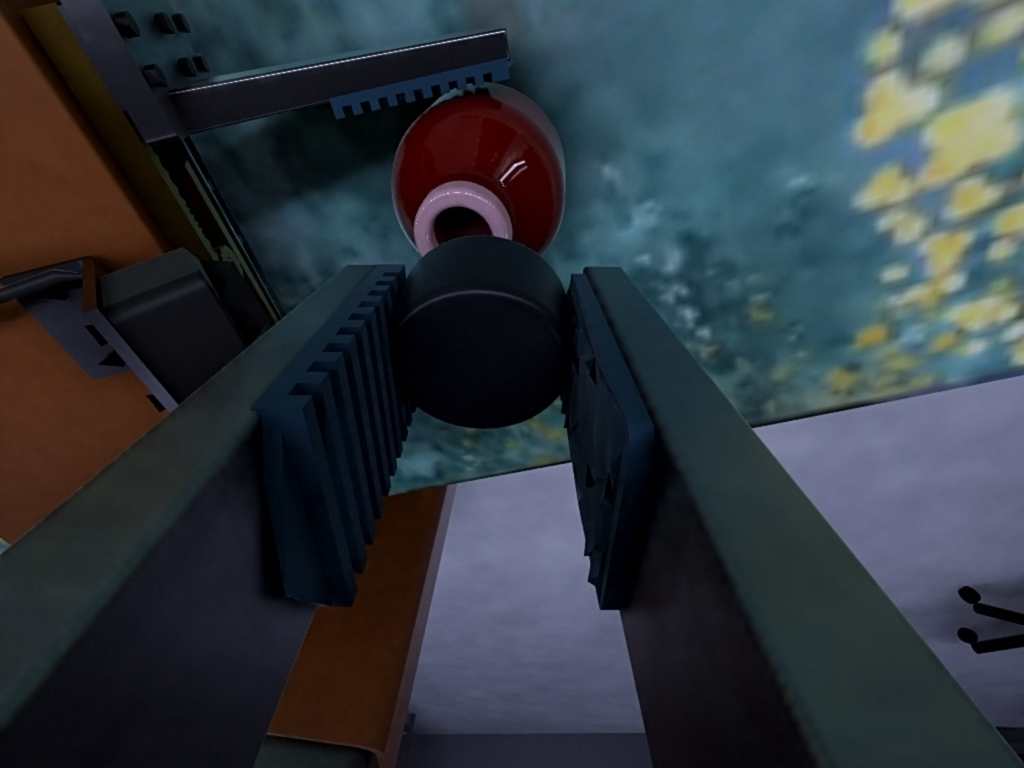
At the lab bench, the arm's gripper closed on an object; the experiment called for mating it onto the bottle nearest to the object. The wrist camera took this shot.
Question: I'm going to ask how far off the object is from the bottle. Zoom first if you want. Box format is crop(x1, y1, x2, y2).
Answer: crop(290, 110, 630, 450)
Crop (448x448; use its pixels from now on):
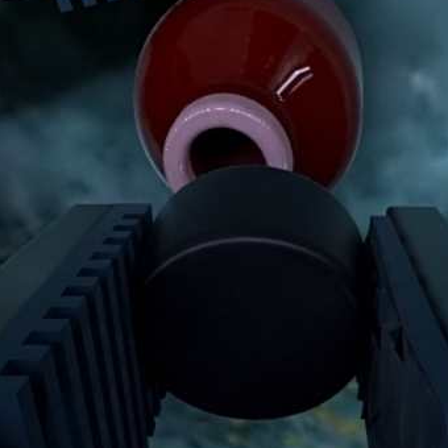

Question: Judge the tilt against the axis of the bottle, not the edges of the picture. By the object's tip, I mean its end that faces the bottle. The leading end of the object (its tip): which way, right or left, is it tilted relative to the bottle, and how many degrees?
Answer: Left, 5°

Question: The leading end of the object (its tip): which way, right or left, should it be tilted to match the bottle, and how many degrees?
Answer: Right, 5°

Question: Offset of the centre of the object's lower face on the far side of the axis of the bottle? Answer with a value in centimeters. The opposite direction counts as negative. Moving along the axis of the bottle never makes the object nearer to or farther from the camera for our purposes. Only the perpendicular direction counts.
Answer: -0.7

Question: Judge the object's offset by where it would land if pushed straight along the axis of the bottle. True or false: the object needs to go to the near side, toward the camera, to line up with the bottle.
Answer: False

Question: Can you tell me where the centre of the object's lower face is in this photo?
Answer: (256, 267)

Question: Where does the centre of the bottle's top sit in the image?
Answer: (224, 171)

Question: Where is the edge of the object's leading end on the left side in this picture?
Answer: (149, 234)

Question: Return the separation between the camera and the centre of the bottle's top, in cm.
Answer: 11.0 cm

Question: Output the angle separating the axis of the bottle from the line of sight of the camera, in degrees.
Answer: 26 deg

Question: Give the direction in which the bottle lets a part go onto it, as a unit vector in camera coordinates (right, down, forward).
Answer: [0.09, -0.65, 0.76]

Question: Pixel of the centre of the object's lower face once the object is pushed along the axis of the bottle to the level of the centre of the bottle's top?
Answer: (285, 149)

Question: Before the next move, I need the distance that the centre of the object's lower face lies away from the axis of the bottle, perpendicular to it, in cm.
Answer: 1.1 cm
